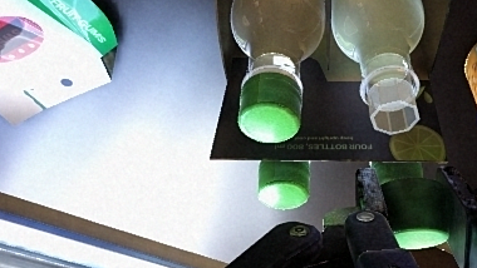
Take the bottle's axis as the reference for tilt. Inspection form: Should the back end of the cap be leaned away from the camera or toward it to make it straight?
The back end should be leaned 12° toward the camera.
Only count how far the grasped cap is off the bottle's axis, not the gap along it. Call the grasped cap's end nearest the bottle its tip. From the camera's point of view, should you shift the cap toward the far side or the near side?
The near side
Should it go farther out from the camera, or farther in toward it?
Farther in toward the camera, 2.2 mm.
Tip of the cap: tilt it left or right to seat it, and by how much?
Left by 3°
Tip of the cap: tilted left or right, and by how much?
Right by 3°
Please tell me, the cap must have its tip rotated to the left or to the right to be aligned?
To the left.
